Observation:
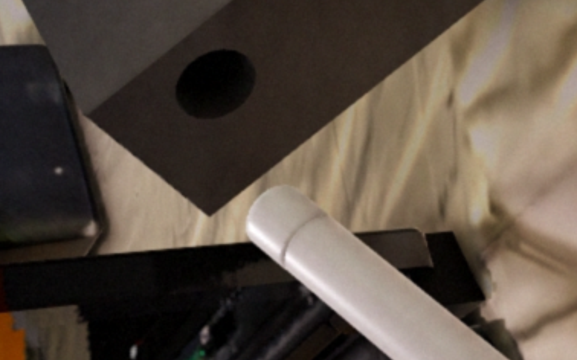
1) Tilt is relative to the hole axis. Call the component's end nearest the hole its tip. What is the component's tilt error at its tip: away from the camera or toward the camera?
The tip is off by 7° toward the camera.

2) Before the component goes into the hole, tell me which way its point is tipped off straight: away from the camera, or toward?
Toward

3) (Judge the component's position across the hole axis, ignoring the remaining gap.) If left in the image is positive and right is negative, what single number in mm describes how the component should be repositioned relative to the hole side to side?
-4 mm

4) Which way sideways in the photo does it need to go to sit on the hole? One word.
right

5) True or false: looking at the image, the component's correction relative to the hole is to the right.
True

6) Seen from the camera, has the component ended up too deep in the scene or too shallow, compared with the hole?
Too shallow

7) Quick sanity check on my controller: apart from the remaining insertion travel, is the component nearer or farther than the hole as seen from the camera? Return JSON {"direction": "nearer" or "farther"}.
{"direction": "nearer"}

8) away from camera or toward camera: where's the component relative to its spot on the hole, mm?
toward camera, 6 mm

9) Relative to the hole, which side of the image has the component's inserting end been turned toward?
Left
